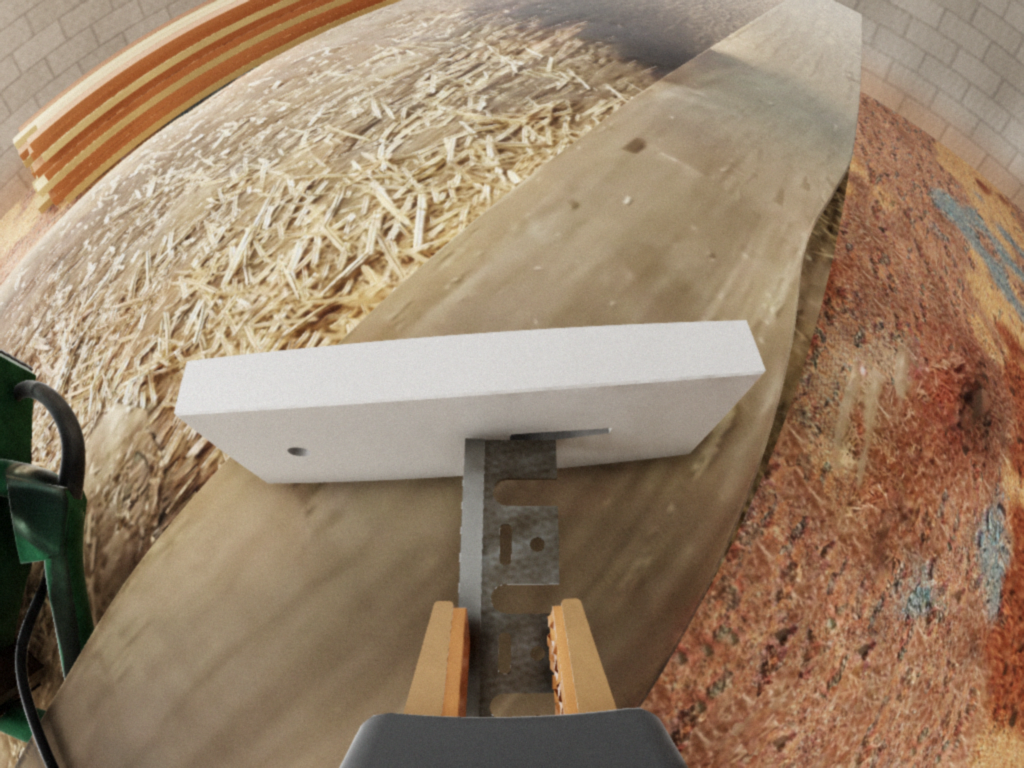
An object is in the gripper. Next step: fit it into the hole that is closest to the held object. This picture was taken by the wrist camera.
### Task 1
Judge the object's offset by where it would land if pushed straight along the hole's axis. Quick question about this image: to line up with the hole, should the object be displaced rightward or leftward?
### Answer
It should be displaced rightward.
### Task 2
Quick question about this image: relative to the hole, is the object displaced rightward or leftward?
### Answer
It's displaced leftward.
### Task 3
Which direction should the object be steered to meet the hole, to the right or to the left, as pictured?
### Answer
It should be steered to the right.
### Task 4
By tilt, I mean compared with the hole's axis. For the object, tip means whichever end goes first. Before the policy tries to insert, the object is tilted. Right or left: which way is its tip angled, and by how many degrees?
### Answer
Right, 5 degrees
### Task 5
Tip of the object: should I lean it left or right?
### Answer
Left.
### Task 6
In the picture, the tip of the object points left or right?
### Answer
right
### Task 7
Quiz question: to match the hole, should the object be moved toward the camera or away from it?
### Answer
Away from it
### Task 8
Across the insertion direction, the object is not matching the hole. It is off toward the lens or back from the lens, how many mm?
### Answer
Toward the lens, 7.0 mm.
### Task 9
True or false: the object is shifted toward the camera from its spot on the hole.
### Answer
True
